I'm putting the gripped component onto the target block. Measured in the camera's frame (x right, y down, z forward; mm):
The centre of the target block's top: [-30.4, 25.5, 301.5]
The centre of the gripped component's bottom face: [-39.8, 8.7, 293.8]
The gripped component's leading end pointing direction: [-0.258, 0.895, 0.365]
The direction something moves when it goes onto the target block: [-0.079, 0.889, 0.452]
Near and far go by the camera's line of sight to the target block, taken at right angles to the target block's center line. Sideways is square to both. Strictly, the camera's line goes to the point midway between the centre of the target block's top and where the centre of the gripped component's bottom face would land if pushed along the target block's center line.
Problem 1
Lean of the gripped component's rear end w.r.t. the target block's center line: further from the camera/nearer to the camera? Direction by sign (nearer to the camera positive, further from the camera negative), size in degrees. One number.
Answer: -4
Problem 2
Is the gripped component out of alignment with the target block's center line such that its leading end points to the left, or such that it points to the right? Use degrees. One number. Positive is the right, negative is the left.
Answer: -11
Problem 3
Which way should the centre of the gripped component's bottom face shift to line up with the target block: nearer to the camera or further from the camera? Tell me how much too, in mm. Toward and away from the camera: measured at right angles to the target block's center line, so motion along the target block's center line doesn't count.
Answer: 2 mm nearer
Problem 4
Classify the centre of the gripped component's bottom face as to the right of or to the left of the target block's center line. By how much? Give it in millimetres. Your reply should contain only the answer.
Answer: 11 mm left
